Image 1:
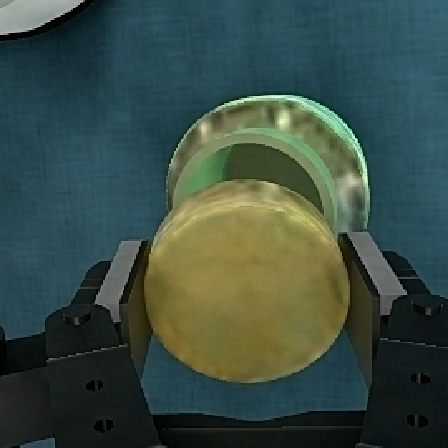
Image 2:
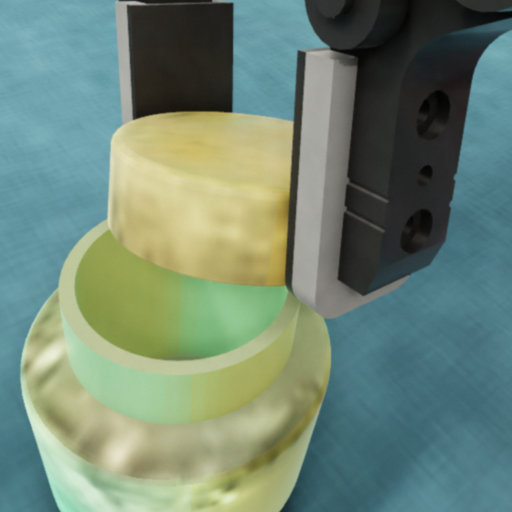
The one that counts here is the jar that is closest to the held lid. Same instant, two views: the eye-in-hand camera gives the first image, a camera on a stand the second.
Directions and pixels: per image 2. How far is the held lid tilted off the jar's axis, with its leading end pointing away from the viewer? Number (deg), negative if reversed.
-17

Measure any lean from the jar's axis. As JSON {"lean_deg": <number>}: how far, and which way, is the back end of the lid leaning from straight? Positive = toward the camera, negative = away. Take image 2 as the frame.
{"lean_deg": -17}

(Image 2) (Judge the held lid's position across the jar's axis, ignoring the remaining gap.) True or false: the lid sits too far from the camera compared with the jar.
True

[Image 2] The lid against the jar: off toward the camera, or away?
away

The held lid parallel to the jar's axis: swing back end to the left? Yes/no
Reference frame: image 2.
Yes

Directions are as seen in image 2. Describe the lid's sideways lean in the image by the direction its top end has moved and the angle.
Right, 2°

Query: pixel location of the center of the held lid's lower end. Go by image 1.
(244,266)

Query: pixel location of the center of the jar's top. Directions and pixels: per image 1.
(250,214)

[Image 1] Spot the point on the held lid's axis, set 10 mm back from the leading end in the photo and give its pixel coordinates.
(245,288)

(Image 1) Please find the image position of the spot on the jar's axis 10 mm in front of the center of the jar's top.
(241,224)

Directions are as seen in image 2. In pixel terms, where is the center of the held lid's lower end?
(243,222)

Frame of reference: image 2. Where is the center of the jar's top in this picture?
(185,273)

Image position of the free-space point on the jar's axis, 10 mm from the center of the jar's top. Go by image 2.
(186,230)

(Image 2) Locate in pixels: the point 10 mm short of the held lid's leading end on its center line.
(249,170)

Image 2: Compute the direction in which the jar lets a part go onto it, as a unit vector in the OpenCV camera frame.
[-0.13, 0.81, 0.57]

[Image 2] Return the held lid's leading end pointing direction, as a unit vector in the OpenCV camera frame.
[-0.14, 0.95, 0.29]

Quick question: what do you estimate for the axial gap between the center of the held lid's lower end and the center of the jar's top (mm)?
7.2 mm

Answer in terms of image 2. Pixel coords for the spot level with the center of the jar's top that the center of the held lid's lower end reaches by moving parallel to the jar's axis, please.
(240,251)

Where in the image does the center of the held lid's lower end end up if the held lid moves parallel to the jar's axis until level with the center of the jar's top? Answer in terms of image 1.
(250,257)

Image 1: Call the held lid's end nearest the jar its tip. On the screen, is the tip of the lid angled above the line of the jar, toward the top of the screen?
Yes
